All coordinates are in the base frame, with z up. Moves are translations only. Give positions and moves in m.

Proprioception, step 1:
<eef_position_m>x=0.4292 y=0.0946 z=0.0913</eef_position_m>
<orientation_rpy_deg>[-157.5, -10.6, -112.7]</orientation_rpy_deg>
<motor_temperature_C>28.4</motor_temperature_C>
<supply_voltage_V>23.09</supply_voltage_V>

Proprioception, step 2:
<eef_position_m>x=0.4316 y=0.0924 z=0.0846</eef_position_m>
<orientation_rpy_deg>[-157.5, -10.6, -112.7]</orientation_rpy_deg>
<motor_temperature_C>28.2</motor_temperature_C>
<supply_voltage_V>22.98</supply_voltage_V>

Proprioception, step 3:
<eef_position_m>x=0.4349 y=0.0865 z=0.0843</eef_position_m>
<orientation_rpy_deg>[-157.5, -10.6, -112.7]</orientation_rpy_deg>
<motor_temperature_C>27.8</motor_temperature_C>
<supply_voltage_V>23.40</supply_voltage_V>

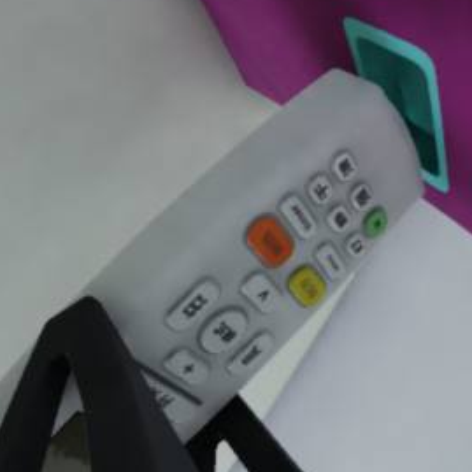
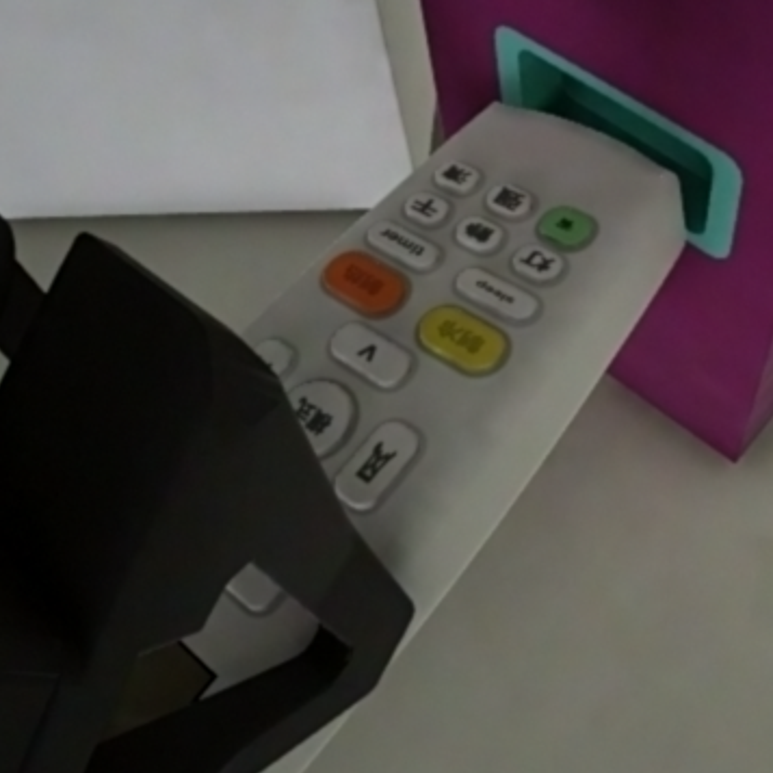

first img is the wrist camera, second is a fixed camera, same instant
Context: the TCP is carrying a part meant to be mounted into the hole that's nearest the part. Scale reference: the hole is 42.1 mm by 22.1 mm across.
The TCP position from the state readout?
x=0.4349 y=0.0865 z=0.0843
